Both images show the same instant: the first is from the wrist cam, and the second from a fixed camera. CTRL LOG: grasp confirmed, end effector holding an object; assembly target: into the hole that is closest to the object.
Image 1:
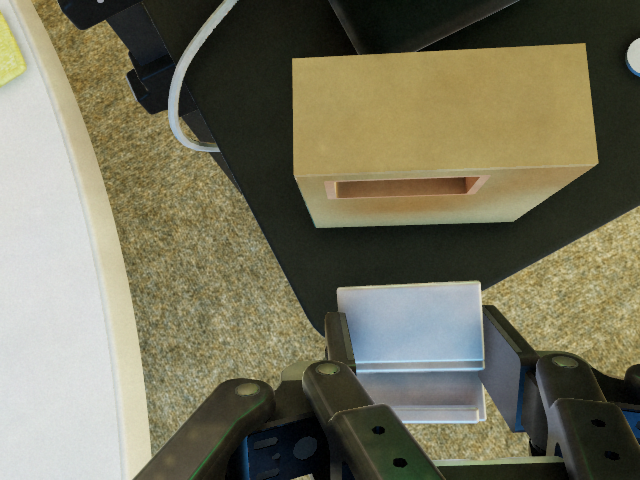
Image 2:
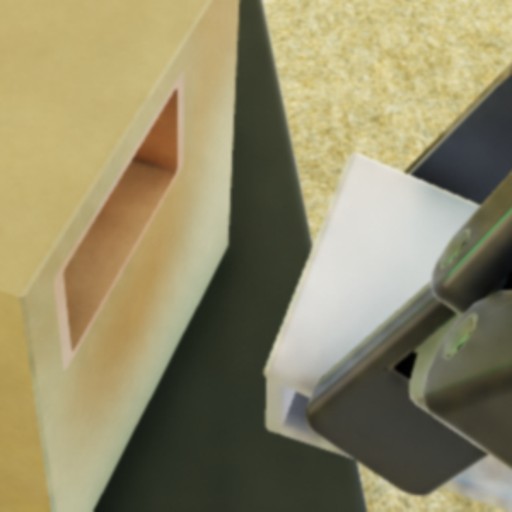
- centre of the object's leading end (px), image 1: x=407, y=285
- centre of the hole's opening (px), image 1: x=403, y=188
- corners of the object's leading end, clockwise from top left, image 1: x=335, y=286, x=480, y=279, x=474, y=285, x=345, y=291
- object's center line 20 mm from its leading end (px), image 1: x=411, y=350
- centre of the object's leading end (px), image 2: x=306, y=286
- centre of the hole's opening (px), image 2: x=126, y=215
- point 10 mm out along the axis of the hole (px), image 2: x=182, y=233
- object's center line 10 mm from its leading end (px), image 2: x=367, y=304
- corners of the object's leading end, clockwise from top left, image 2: x=349, y=147, x=342, y=218, x=261, y=430, x=261, y=369
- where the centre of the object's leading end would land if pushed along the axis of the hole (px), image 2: x=127, y=230
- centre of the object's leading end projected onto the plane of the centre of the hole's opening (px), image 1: x=403, y=191
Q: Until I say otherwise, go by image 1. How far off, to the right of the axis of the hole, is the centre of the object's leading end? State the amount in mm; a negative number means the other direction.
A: 0
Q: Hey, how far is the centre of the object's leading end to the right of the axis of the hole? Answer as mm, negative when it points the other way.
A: 0
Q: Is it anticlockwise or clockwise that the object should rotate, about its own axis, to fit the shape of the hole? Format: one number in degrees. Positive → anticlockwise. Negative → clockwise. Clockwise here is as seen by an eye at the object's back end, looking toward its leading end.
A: -7
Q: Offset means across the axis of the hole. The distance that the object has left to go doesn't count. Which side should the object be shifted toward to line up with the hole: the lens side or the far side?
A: the lens side
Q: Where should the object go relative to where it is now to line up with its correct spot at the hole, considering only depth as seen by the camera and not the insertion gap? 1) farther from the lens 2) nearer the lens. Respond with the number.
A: 2
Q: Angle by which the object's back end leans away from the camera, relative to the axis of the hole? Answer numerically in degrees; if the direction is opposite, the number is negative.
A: 0
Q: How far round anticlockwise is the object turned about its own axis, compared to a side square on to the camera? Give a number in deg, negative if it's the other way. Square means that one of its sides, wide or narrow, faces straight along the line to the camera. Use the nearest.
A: +2
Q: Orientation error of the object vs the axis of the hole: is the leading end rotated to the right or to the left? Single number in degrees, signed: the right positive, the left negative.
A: -1
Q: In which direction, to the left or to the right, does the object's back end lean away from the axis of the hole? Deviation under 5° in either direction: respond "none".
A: none
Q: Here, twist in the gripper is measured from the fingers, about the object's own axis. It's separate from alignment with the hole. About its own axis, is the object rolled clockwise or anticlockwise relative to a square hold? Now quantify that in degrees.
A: 12° anticlockwise
